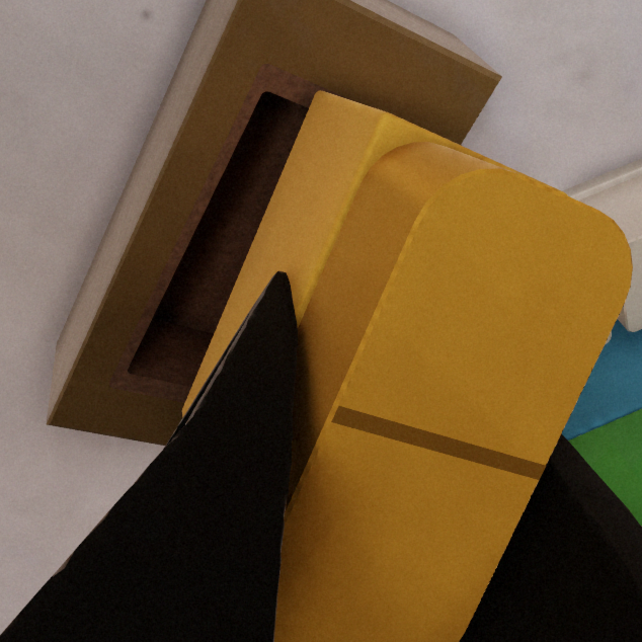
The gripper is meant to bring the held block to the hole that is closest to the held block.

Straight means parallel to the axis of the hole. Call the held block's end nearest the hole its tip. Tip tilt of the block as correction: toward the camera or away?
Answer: As correction, the tip should be tilted 16° toward the camera.
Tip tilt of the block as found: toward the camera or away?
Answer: As found, the tip is tilted 16° away from the camera.
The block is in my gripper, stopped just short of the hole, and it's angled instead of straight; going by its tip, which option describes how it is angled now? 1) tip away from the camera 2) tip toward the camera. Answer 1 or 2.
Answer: 1
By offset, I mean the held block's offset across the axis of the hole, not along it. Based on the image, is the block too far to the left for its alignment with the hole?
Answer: No
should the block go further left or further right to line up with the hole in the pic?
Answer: further left
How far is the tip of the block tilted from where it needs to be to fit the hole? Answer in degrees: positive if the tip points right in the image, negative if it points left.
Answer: -5°
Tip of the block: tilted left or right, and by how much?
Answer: Left by 5°
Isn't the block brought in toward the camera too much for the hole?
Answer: Yes
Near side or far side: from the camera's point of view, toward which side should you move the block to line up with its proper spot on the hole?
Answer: Far side
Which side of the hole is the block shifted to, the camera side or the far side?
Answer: The camera side, 0.7 mm.
